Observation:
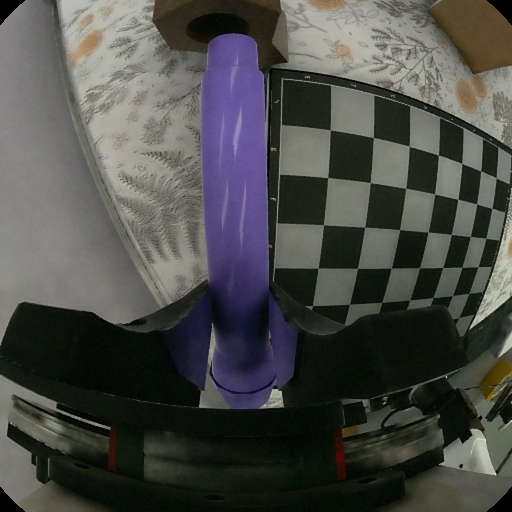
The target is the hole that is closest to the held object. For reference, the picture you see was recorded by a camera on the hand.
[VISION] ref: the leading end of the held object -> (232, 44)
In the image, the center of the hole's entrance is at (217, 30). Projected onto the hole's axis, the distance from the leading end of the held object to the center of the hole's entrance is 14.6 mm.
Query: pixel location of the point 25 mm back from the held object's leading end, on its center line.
(232, 84)
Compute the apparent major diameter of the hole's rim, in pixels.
64
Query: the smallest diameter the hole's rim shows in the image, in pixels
31
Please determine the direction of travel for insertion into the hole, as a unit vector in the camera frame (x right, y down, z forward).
[-0.02, -0.93, -0.36]
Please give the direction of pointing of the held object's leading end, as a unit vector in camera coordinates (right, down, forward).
[-0.02, -0.94, -0.35]
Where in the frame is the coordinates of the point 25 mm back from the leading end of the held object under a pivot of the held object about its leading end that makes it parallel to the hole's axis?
(232, 84)
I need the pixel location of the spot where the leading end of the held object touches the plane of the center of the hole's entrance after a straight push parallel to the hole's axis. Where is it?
(232, 23)
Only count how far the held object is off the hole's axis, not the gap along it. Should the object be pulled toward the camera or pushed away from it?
pushed
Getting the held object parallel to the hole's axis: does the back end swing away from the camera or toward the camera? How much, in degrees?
1° away
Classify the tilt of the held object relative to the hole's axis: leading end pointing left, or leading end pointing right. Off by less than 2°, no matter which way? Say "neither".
neither
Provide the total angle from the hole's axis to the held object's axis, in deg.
1
